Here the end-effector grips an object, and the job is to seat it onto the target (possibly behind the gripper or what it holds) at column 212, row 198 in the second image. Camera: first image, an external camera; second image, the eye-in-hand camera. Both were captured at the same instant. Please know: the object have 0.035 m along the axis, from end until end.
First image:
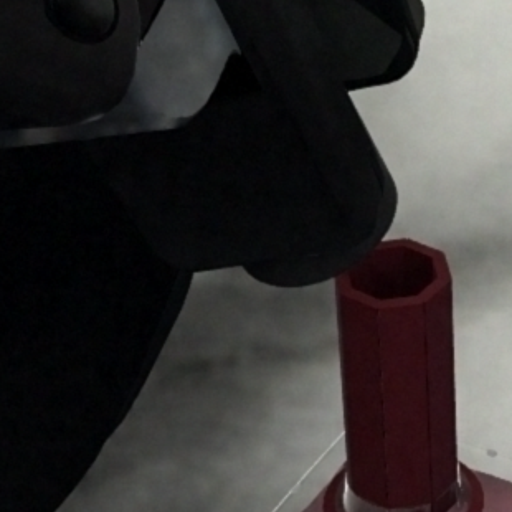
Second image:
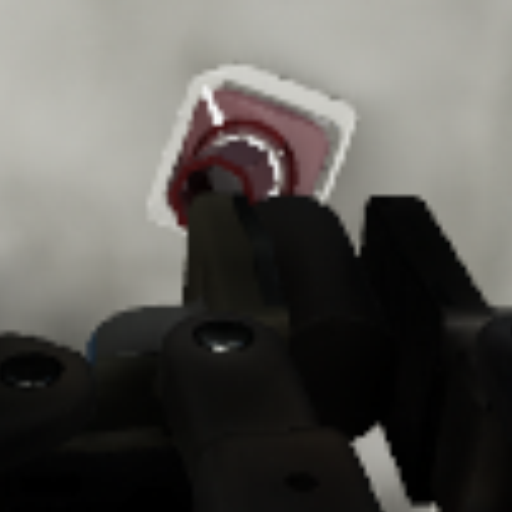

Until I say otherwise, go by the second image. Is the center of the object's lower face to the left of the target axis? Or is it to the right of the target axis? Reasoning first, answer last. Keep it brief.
Leading end at x=285, y=251, target at x=212, y=198
Gap along the axis ≈ 14.4 mm
Pushed straight on, it lands at x=295, y=234
Its miss has a component of 84.2 px right
Scale that way ≈ 7.01 px/mm
Offset = 84.2 / 7.01 = 12.0 mm
So: Right

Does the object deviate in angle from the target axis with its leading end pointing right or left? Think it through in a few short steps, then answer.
Leading end at x=285, y=251
30 mm back along its center line: x=324, y=364
If it were straight, that would be at x=257, y=296
The difference has a component of 68.1 px right
At about 8.94 px/mm, that's 68.1 / 8.94 = 7.6 mm
Its back end leans asin(7.6 / 30) = 15° that way, so its leading end points left
So: Left

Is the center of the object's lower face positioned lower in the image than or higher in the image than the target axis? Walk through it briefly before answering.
Leading end at x=285, y=251, target at x=212, y=198
Gap along the axis ≈ 14.4 mm
Pushed straight on, it lands at x=295, y=234
Its miss has a component of 32.3 px toward the bottom of the picture
Scale that way ≈ 6.96 px/mm
Offset = 32.3 / 6.96 = 4.6 mm
So: Lower

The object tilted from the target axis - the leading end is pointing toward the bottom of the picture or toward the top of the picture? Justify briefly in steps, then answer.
Leading end at x=285, y=251
30 mm back along its center line: x=324, y=364
If it were straight, that would be at x=257, y=296
The difference has a component of 68.7 px toward the bottom of the picture
At about 8.71 px/mm, that's 68.7 / 8.71 = 7.9 mm
Its back end leans asin(7.9 / 30) = 15° that way, so its leading end points toward the top of the picture
So: Up
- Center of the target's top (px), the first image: x=392, y=272
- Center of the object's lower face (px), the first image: x=317, y=221
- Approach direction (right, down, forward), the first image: [0.00, 0.86, 0.52]
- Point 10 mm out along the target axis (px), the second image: x=201, y=208
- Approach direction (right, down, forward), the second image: [0.32, -0.08, 0.94]
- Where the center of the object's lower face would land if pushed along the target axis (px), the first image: x=325, y=339

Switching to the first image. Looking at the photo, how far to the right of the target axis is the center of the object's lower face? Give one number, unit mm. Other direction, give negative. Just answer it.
-7.3

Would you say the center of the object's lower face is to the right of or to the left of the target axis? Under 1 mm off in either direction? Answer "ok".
Left
